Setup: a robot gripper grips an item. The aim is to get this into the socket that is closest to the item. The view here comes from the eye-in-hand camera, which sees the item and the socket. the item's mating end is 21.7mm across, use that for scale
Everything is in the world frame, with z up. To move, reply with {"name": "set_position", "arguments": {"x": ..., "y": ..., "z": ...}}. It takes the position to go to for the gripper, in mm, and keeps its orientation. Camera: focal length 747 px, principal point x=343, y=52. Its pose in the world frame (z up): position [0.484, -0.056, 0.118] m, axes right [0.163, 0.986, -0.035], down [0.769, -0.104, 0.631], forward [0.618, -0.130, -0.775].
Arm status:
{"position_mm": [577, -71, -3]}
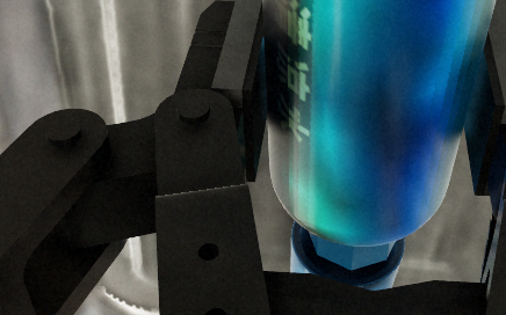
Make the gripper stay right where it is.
{"name": "set_position", "arguments": {"x": 577, "y": -71, "z": -3}}
